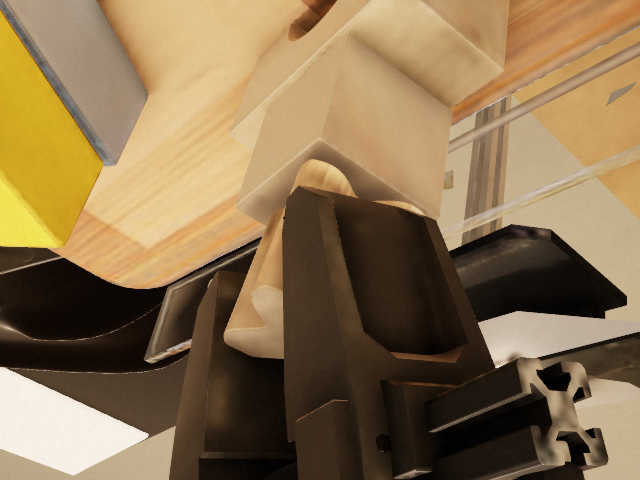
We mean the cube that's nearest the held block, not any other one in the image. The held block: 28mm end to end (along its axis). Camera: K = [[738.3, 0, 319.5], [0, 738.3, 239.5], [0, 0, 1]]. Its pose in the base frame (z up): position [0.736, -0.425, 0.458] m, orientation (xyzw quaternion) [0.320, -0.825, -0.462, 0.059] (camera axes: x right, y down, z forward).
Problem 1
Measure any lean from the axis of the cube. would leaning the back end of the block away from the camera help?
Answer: yes
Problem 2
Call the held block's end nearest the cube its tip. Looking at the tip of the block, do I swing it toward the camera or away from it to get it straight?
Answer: Toward
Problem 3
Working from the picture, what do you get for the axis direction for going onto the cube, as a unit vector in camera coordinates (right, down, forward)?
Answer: [0.20, -0.80, 0.57]
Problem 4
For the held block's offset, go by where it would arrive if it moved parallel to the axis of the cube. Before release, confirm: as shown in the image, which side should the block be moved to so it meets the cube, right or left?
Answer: Left
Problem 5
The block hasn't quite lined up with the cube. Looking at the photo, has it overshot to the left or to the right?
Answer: It has overshot to the right.
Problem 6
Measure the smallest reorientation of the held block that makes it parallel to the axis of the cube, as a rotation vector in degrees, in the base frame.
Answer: [0, -4, 0]
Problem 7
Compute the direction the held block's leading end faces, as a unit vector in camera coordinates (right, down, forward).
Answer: [0.25, -0.76, 0.60]
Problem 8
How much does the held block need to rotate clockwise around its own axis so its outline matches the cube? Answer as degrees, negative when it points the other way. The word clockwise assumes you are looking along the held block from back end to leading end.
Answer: +14
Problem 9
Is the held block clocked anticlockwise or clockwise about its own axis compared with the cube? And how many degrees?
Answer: 14 deg anticlockwise
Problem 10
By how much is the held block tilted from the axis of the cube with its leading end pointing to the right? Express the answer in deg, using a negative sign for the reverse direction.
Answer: +4
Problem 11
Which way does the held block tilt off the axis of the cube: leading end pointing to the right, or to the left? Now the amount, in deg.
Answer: 4 deg right
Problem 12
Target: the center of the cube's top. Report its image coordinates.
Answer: [333, 214]
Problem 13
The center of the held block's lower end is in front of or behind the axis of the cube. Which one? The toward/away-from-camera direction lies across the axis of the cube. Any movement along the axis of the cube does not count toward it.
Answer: in front
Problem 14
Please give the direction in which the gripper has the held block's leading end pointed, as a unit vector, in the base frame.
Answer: [-0.07, 0.01, -1.00]
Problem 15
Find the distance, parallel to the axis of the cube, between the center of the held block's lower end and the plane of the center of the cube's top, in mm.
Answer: 3.8 mm
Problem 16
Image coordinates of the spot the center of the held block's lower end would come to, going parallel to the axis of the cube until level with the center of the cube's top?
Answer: [347, 203]
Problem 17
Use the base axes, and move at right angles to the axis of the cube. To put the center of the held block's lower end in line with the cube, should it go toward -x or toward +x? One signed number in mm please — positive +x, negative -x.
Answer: -0.2
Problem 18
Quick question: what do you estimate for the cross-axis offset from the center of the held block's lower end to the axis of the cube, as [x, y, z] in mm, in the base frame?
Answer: [-0.2, 4.9, 0.0]
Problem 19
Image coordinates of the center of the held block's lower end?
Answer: [344, 219]
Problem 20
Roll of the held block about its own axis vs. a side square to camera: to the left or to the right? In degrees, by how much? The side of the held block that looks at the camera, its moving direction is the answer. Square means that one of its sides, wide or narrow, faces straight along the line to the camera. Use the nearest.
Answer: 13 deg right
